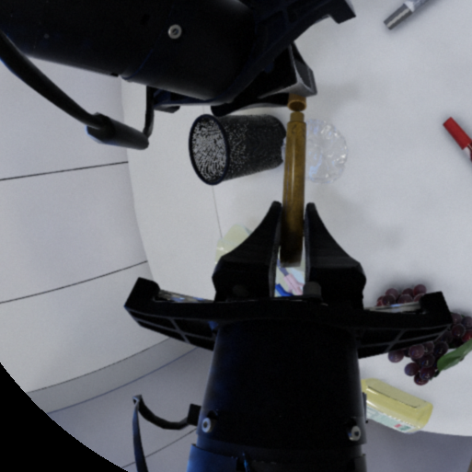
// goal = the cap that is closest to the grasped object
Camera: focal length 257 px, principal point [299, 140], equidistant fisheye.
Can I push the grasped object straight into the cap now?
No. Tilt the grasped object's rear end 7.4° to the near side, pivoting on its leading end. Then slide it straight in.
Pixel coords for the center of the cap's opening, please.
[297, 106]
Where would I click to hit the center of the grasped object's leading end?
[297, 108]
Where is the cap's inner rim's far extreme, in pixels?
[296, 111]
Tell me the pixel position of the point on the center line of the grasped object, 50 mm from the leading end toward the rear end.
[294, 174]
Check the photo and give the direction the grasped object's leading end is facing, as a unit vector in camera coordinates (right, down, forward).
[0.04, -0.92, 0.38]
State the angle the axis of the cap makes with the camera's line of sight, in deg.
52.5°
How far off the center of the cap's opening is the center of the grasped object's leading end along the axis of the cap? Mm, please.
2.5 mm
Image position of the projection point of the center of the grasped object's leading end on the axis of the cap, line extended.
[296, 109]
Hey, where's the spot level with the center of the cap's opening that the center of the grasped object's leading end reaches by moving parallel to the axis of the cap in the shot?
[297, 106]
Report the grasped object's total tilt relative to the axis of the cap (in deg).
7.4°
